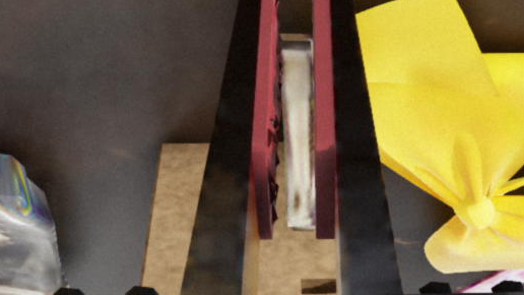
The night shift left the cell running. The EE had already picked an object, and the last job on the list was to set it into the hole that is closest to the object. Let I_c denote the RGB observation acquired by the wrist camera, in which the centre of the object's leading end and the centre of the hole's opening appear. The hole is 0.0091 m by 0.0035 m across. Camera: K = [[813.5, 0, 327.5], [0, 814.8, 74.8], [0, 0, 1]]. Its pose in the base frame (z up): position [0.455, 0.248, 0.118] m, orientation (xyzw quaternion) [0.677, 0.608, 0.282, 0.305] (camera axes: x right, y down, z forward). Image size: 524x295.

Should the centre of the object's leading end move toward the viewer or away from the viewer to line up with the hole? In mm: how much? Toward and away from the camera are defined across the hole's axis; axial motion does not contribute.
toward, 10.1 mm

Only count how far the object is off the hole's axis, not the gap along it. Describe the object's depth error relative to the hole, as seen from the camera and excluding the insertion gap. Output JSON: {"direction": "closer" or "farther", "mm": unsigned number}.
{"direction": "farther", "mm": 10.1}

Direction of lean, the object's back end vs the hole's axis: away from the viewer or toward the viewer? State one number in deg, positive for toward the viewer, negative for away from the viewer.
-22

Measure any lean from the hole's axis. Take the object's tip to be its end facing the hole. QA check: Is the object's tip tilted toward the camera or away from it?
The tip is tilted 22° toward the camera.

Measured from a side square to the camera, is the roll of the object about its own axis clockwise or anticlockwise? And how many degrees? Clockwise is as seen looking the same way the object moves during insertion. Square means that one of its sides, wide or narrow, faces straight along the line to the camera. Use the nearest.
clockwise, 9 deg

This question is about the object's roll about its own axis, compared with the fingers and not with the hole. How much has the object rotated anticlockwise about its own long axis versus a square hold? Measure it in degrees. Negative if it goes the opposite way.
-7

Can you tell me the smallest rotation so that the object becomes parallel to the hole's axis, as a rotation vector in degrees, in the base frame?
[2, 22, 0]

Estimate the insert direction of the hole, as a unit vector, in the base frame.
[1.00, -0.10, 0.00]

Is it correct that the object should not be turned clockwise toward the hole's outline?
Yes

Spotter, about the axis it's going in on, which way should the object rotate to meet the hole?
Counterclockwise

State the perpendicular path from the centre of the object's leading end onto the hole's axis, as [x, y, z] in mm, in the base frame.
[0.4, 3.6, 10.0]

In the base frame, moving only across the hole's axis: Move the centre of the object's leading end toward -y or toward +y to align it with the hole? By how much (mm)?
+y, 3.6 mm

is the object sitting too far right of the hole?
no

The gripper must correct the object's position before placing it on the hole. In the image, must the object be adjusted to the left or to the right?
To the right

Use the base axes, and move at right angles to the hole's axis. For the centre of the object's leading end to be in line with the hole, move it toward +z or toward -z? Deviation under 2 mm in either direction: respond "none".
+z
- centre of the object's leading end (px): (302, 230)
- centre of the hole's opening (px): (320, 286)
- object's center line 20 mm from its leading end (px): (300, 151)
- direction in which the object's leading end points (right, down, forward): [0.01, 0.89, 0.45]
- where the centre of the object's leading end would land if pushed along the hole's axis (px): (303, 244)
